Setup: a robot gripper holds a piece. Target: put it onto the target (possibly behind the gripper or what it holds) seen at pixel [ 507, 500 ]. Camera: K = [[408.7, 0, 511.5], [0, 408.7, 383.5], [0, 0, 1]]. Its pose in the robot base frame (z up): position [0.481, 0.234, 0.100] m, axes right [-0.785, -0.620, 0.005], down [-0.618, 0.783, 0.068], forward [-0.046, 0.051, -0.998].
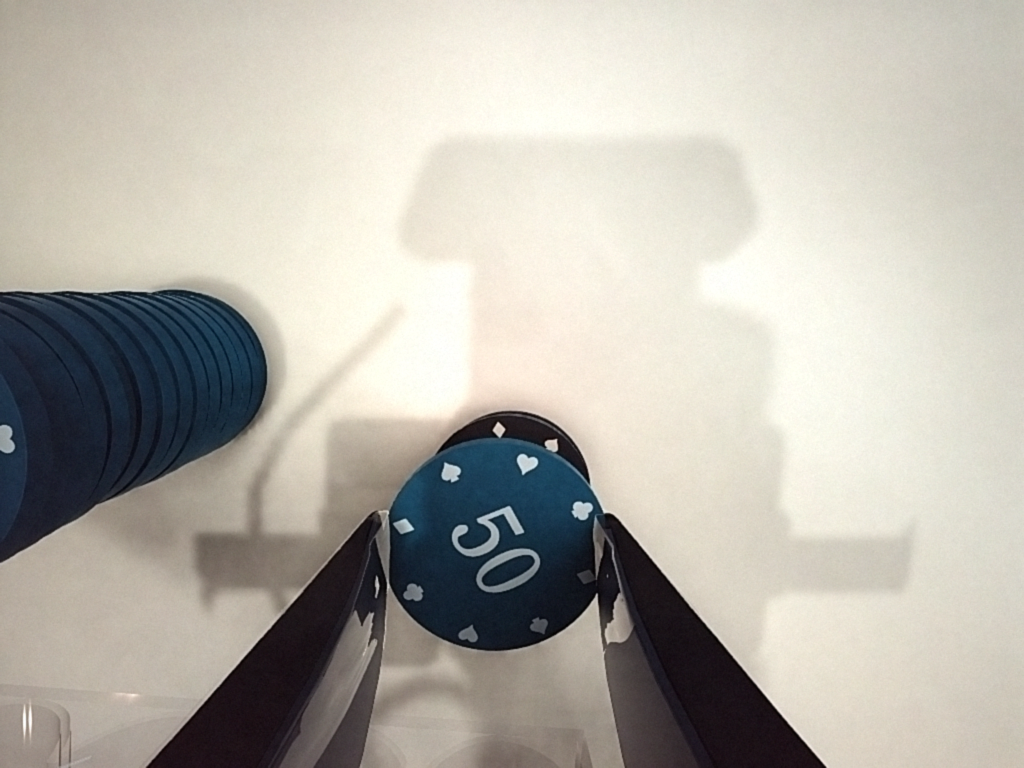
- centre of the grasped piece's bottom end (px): x=496, y=542
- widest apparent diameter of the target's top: 170 px
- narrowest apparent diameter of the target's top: 164 px
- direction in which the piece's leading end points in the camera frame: [-0.02, -0.17, 0.98]
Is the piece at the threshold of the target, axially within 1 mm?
no
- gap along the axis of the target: 0.0205 m
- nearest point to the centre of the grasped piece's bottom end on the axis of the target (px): x=506, y=541
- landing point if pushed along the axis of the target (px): x=499, y=501
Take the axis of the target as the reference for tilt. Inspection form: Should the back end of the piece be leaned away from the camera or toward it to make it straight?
The back end should be leaned 6° toward the camera.
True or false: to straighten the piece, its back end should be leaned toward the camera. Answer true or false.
true
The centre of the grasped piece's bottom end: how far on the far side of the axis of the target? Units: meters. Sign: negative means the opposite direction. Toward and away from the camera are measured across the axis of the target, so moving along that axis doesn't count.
0.0002
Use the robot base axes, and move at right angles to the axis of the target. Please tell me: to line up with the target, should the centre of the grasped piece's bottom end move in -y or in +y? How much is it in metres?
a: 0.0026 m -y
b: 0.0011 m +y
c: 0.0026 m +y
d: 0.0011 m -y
d
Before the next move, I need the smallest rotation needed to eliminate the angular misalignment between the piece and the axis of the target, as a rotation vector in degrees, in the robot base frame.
[4, 5, 0]
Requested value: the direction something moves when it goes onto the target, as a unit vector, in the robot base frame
[0.00, 0.00, -1.00]
